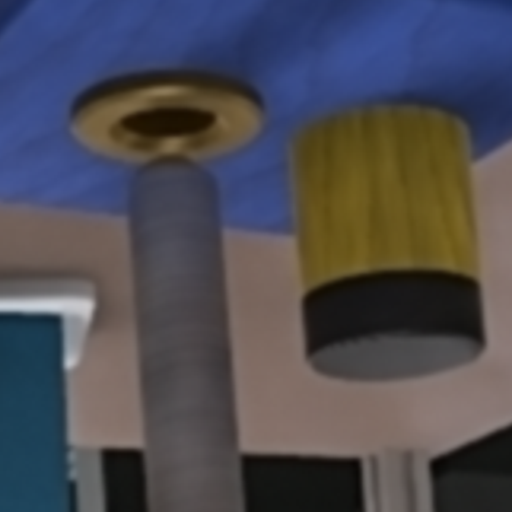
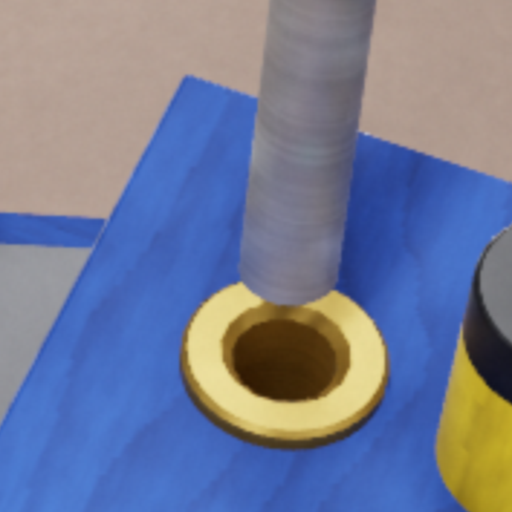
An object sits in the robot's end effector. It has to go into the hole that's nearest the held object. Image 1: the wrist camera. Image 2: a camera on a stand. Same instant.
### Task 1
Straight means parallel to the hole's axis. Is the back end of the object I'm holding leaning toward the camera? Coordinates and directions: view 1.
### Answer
Yes.
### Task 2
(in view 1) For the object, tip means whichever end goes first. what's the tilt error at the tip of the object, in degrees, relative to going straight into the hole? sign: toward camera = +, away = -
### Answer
-7°
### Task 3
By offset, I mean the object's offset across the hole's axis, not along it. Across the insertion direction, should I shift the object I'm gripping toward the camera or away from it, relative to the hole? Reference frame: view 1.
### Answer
I should shift it away from the camera.
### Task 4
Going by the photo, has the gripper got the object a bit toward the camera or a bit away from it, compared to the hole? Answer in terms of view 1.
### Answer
A bit toward the camera, 3.1 mm.
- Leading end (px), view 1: (170, 167)
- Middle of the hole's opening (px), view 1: (169, 130)
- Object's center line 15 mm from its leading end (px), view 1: (183, 330)
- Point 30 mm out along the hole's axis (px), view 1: (194, 466)
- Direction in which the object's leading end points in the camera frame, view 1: [-0.09, -0.98, 0.18]
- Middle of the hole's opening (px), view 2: (286, 352)
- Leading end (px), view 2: (285, 288)
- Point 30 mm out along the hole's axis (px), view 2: (330, 102)
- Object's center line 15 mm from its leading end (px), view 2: (304, 147)
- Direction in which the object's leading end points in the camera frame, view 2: [-0.06, 0.71, 0.70]
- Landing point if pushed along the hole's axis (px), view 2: (279, 323)
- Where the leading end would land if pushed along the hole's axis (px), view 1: (167, 117)
